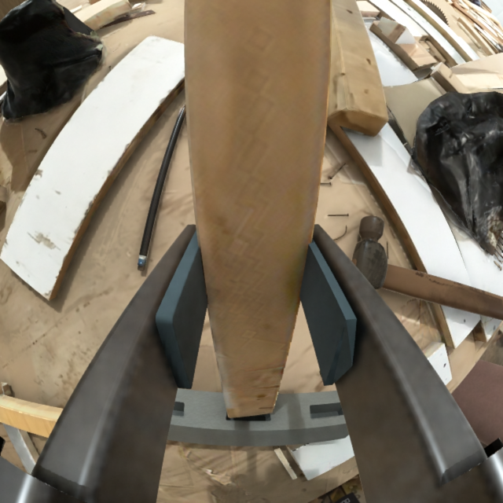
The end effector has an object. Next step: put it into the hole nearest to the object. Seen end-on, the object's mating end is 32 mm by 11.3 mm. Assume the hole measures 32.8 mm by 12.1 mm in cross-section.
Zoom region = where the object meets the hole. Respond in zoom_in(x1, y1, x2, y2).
zoom_in(200, 280, 350, 430)
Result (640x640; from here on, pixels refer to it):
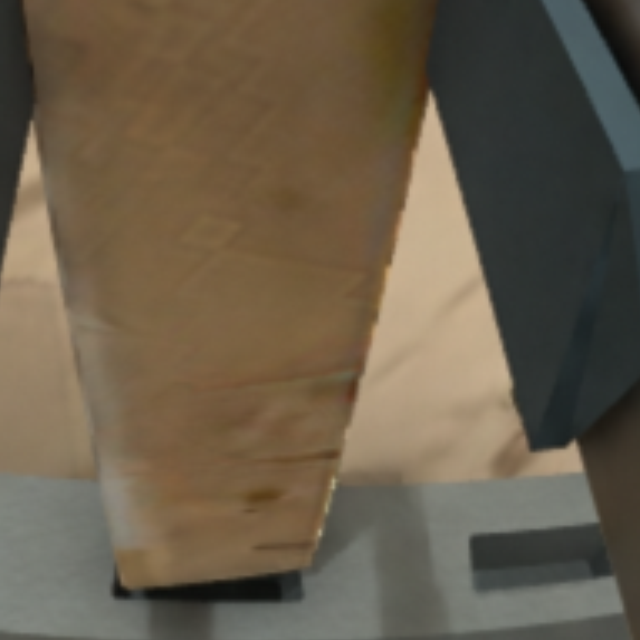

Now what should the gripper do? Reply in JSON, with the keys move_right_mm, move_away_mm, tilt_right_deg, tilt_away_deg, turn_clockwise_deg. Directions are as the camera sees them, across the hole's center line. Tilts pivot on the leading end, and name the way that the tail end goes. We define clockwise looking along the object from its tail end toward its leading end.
{"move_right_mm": -0.2, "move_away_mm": -1.7, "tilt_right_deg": 4, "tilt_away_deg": 8, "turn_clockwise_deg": 7}

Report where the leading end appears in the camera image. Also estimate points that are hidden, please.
(213, 551)

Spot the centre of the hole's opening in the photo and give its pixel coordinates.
(207, 571)

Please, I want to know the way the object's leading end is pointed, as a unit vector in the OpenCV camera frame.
[-0.01, 0.80, 0.59]

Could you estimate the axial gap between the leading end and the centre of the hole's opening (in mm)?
5.5 mm

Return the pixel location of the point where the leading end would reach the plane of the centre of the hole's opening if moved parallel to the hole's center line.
(210, 563)
